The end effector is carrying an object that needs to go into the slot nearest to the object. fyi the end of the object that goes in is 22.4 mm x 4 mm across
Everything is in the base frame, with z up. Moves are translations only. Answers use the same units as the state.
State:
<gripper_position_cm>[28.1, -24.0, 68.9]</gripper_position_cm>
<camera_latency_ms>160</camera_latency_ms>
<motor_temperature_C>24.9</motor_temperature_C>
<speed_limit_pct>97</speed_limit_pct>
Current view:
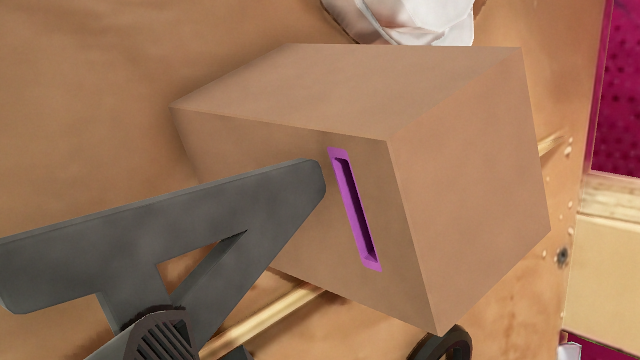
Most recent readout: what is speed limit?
97%
